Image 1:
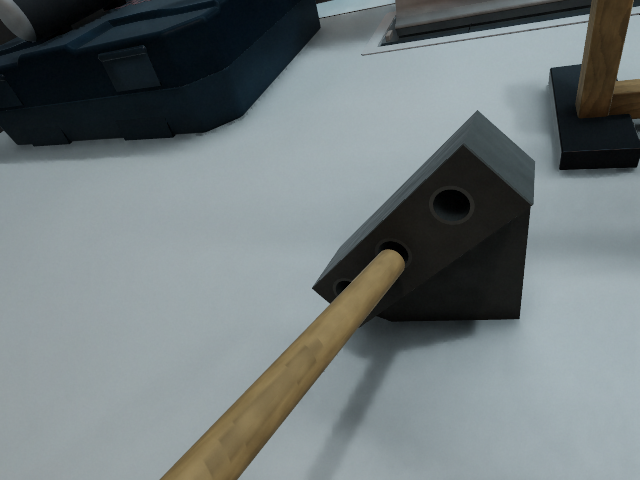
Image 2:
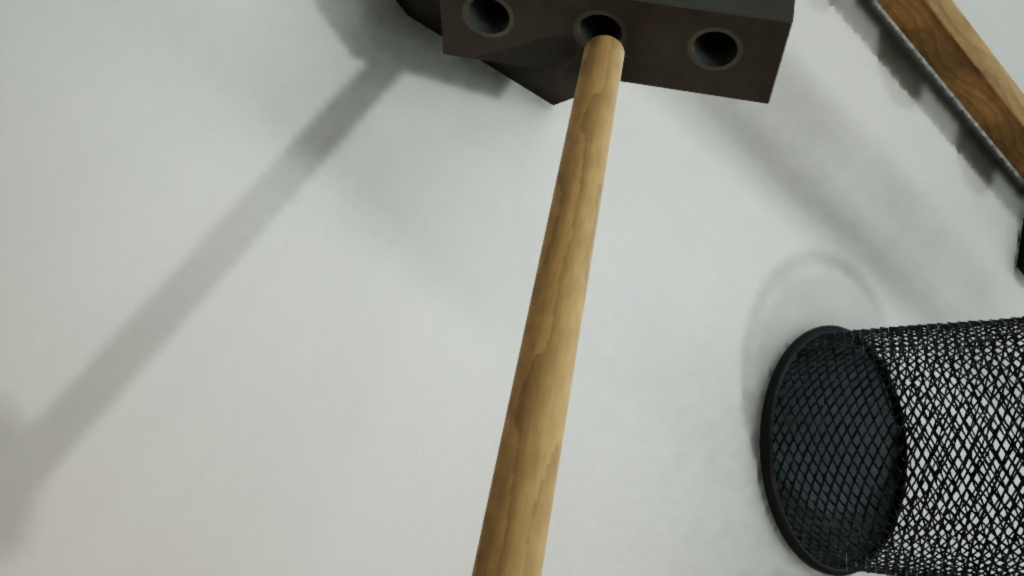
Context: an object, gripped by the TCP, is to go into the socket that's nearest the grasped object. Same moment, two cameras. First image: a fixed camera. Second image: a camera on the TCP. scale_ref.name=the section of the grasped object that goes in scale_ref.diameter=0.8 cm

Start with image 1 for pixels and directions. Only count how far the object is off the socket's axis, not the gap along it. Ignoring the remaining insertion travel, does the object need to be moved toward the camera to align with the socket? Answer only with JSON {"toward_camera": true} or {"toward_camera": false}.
{"toward_camera": false}
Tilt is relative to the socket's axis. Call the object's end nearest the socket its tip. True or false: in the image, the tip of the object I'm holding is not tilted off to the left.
True
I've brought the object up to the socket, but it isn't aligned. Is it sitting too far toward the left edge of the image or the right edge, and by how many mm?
The right edge, 1 mm
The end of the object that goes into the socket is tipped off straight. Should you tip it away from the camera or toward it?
toward
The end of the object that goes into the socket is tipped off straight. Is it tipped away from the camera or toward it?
away
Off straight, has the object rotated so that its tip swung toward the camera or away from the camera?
Away from the camera
